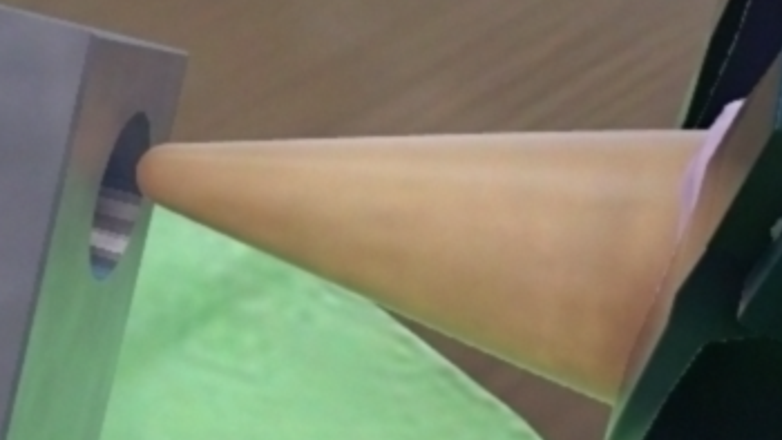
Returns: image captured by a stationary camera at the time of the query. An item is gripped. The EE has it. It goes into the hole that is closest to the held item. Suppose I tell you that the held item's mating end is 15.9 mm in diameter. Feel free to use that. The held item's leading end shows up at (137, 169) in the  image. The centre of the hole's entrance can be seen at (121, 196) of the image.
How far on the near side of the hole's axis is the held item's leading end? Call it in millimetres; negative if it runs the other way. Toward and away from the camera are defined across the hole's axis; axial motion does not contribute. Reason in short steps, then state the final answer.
Leading end at (137, 169), hole at (121, 196)
Gap along the axis ≈ 1.4 mm
Pushed straight in, it lands at (125, 166)
Its miss has a component of 3.7 px to the near side
Scale that way ≈ 2.42 px/mm
Offset = 3.7 / 2.42 = 1.5 mm
Answer: +1.5

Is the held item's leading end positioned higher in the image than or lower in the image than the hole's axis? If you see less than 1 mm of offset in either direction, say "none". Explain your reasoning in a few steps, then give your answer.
Leading end at (137, 169), hole at (121, 196)
Gap along the axis ≈ 1.4 mm
Pushed straight in, it lands at (125, 166)
Its miss has a component of 30.9 px toward the top of the picture
Scale that way ≈ 9.64 px/mm
Offset = 30.9 / 9.64 = 3.2 mm
Answer: Higher

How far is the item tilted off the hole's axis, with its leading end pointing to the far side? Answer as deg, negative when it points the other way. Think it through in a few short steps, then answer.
If it were straight, the item would be seen about 76° from end-on
It's seen about 75° from end-on
Its back end leans 76 - 75 = 1° to the near side, so its leading end points to the far side
Answer: +1

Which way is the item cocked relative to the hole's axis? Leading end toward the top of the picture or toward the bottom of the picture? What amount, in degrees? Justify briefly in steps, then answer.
Leading end at (137, 169)
50 mm back along its center line: (615, 265)
If it were straight, that would be at (608, 292)
The difference has a component of 27.2 px toward the top of the picture
At about 10.0 px/mm, that's 27.2 / 10.0 = 2.7 mm
Its back end leans asin(2.7 / 50) = 3° that way, so its leading end points toward the bottom of the picture
Answer: Down, 3 degrees
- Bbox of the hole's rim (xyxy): [90, 111, 150, 280]
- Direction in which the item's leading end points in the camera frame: [-0.97, -0.21, 0.13]
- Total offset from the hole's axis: 3.5 mm
